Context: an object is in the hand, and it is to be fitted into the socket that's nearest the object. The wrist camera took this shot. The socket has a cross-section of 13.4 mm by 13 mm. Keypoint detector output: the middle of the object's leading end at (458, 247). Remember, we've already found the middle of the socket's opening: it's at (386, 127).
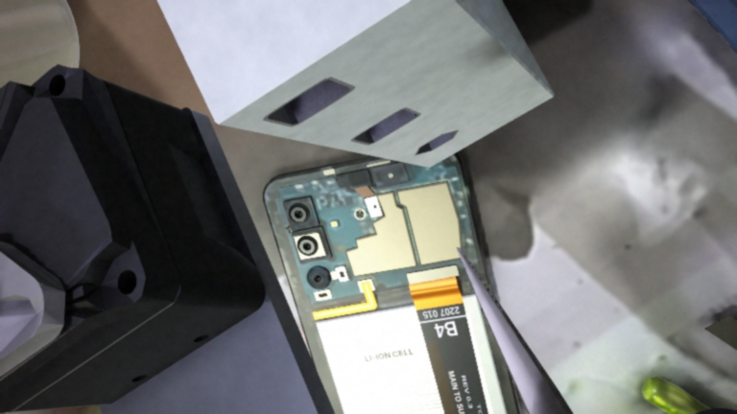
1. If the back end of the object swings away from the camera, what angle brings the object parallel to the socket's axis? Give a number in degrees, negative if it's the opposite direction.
2
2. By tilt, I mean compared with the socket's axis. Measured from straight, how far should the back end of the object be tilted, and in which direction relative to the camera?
2°, away from the camera
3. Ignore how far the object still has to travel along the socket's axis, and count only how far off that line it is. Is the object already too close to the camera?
No
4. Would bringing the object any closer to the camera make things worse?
No
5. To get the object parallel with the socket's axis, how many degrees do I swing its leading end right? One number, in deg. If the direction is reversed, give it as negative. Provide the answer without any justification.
1
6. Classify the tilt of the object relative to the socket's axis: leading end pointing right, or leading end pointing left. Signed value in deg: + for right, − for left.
-1
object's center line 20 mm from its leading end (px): (501, 325)
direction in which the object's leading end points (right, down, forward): [-0.46, -0.86, 0.21]
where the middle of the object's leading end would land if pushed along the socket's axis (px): (397, 129)
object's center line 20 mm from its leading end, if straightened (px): (498, 326)
